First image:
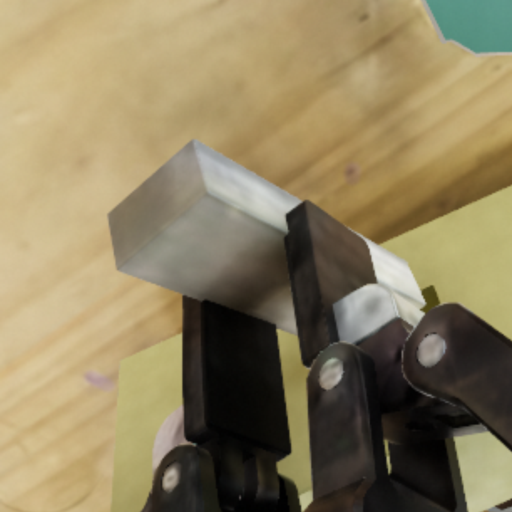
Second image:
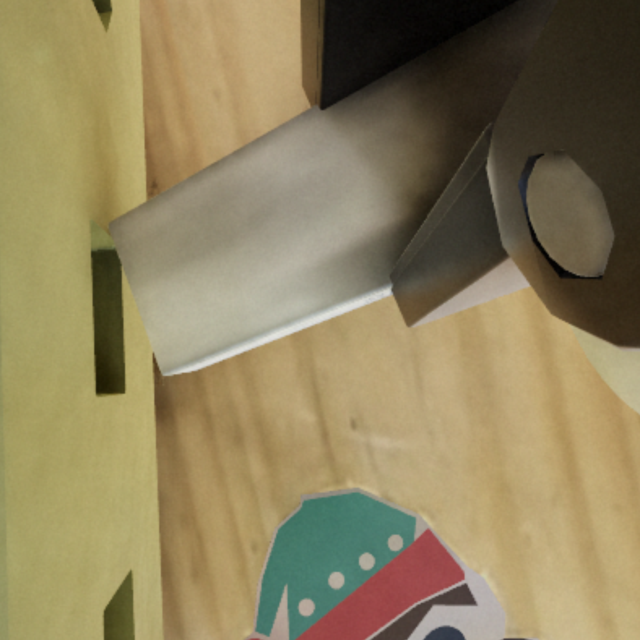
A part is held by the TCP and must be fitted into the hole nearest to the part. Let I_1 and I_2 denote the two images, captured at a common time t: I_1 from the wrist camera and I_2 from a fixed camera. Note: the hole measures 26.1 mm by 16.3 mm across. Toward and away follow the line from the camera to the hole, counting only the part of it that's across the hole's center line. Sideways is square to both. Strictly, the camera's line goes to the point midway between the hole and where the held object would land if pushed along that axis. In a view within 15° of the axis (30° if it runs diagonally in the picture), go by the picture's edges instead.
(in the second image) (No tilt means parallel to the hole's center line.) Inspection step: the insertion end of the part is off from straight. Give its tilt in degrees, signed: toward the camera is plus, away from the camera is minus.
-10°
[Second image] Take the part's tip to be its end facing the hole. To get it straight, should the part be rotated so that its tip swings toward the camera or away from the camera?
Toward the camera
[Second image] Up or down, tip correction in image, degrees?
Up 19°
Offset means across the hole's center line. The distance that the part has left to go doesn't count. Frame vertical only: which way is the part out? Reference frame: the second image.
Toward the top
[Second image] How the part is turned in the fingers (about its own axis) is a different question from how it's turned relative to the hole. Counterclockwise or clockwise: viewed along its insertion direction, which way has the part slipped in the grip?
It has slipped counterclockwise in the grip.
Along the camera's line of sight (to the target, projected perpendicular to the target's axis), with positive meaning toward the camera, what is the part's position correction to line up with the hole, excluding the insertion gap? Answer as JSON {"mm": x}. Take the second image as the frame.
{"mm": 1.7}
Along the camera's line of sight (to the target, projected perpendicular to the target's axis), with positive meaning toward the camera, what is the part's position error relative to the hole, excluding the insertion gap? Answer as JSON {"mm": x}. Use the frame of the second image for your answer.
{"mm": -1.7}
